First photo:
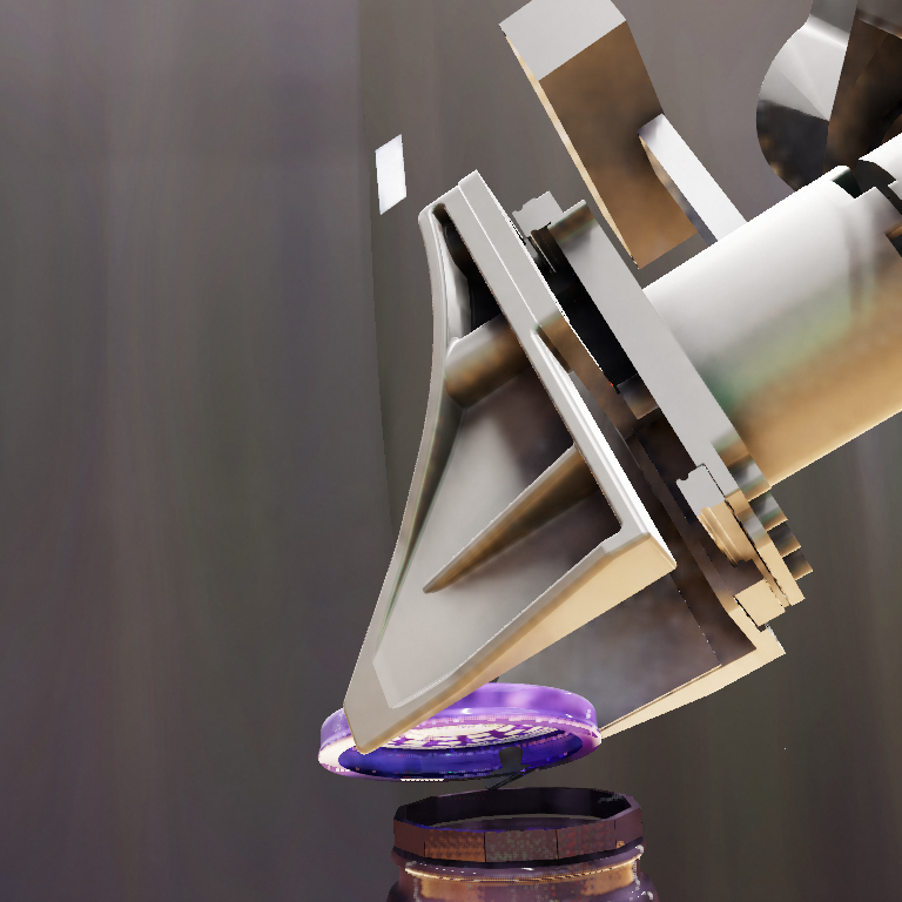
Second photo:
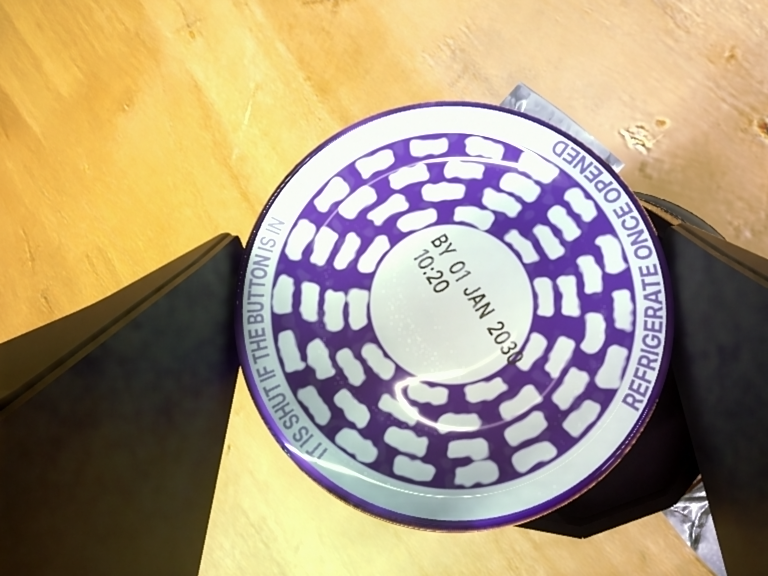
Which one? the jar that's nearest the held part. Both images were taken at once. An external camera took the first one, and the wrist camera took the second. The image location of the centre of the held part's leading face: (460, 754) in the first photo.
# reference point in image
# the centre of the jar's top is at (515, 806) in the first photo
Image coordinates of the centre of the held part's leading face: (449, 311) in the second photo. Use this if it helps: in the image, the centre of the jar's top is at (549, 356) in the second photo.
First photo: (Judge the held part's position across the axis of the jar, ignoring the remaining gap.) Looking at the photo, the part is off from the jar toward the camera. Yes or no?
Yes
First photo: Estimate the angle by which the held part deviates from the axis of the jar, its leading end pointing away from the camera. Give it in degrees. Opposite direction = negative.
-19
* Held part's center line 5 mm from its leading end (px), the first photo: (459, 733)
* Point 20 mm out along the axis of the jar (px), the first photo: (510, 722)
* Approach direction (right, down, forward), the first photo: [0.05, 0.99, -0.15]
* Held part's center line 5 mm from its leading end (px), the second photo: (450, 305)
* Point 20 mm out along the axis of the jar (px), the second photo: (533, 359)
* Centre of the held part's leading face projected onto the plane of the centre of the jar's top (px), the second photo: (469, 314)
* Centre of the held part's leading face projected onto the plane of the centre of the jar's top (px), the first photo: (463, 816)
